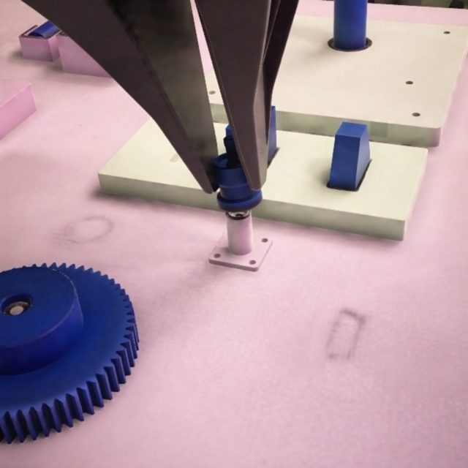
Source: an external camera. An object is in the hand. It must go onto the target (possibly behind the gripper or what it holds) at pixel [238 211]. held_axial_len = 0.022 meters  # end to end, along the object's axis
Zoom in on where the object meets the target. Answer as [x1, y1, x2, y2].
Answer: [150, 100, 320, 270]
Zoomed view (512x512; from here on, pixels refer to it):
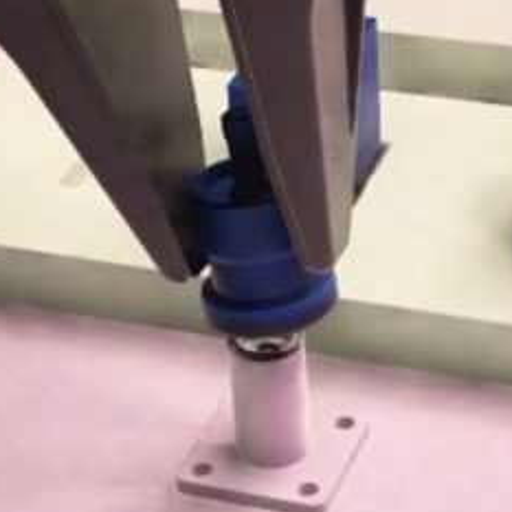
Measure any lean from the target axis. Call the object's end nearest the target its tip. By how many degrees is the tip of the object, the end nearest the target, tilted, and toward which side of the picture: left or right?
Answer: 5° to the right
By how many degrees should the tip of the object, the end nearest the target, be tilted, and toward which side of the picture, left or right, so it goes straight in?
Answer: 5° to the left
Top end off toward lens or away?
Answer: away
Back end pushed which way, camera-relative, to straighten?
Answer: Toward the camera.
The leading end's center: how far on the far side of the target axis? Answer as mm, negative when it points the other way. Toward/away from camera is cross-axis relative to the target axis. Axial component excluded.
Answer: -4.5
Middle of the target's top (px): (265, 335)
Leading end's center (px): (271, 307)
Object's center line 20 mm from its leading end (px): (240, 130)
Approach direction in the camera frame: [0.07, 0.80, 0.59]
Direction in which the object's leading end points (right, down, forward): [0.16, 0.86, 0.48]
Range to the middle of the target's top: 23.8 cm
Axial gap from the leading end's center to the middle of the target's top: 6.5 mm
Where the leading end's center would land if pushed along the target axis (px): (275, 358)
